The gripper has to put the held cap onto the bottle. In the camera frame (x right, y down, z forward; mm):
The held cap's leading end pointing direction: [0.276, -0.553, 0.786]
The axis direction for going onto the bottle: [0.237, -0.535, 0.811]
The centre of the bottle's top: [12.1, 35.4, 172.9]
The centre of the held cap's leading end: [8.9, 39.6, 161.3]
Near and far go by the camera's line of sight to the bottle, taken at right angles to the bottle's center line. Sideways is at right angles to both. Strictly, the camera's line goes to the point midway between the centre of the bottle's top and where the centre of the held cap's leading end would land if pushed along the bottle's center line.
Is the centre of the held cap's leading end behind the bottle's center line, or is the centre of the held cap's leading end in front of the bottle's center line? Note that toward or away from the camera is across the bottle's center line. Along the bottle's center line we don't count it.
in front
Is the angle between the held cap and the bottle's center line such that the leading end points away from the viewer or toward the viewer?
toward
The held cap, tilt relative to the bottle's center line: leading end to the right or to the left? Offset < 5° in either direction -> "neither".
neither
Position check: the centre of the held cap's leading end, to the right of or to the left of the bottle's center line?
left
